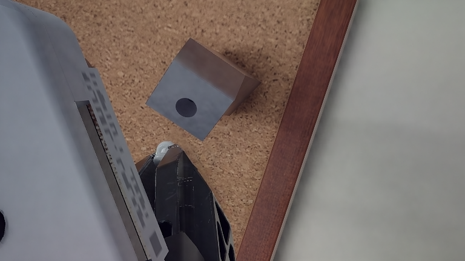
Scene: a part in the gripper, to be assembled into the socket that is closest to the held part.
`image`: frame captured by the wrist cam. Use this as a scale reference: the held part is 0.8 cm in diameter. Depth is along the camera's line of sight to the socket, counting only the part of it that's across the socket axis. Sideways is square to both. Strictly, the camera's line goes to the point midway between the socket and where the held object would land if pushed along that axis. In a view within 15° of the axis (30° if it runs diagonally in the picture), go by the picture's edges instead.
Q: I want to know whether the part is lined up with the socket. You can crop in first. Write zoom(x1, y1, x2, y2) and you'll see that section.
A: zoom(120, 80, 230, 190)
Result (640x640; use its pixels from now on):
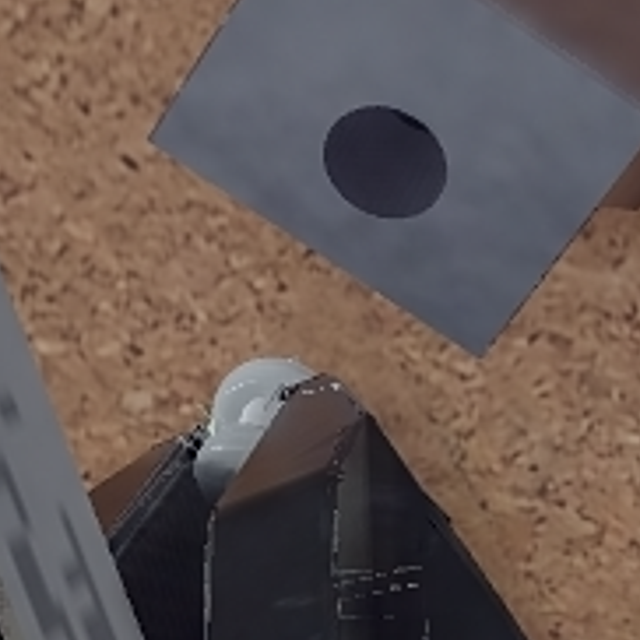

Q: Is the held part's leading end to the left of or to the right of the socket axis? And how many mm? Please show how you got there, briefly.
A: Leading end at [296, 355], socket at [385, 163]
Gap along the axis ≈ 28.0 mm
Pushed straight in, it lands at [405, 164]
Its miss has a component of 18.7 px to the right
Scale that way ≈ 12.89 px/mm
Offset = 18.7 / 12.89 = 1.5 mm
Answer: 1.5 mm right

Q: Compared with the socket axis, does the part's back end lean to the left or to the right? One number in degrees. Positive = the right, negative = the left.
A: 3

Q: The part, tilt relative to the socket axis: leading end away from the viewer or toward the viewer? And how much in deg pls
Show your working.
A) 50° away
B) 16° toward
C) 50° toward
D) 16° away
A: If it were straight, the part would be seen about 37° from end-on
It's seen about 21° from end-on
Its back end leans 37 - 21 = 16° toward the viewer, so its leading end points away from the viewer
Answer: D

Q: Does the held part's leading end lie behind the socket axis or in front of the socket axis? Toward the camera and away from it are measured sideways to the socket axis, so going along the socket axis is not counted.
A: In front

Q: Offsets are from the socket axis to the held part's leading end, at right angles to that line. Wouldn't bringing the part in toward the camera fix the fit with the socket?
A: No

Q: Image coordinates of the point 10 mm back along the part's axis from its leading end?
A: [277, 405]

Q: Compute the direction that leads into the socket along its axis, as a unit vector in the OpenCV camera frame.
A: [0.20, -0.51, 0.84]

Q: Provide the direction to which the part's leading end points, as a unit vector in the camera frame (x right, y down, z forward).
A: [0.01, -0.31, 0.95]

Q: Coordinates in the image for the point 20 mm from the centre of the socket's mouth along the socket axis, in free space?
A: [308, 294]

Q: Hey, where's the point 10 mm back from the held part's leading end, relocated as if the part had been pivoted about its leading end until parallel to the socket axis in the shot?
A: [251, 434]
